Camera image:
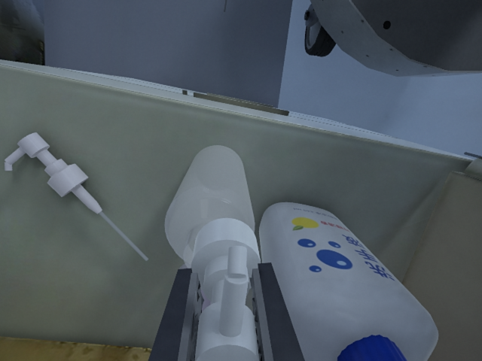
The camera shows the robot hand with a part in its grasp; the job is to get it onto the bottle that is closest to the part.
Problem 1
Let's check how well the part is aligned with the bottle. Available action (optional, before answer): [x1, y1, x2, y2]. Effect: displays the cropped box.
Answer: [110, 130, 340, 360]
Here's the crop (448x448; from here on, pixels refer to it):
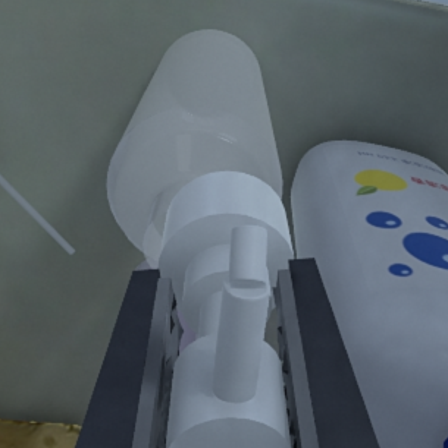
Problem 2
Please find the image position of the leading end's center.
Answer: (226, 222)
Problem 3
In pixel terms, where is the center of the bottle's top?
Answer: (192, 214)
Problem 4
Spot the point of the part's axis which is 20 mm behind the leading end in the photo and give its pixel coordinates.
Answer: (227, 285)
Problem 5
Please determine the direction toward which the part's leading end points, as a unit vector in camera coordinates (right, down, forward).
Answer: [-0.06, -0.33, 0.94]
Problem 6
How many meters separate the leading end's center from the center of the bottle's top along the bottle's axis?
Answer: 0.0147 m
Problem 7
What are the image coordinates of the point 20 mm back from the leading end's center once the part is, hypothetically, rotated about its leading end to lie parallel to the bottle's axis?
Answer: (225, 283)
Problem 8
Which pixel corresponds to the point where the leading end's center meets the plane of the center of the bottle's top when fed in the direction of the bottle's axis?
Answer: (226, 189)
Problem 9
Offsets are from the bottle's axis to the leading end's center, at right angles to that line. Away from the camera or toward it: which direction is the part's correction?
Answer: Away from the camera.
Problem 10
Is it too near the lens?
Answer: Yes
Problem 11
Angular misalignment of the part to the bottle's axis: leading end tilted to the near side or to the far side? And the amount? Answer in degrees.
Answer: 1 deg to the near side
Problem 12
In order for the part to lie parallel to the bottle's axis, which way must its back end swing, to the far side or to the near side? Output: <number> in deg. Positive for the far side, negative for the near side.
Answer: -1
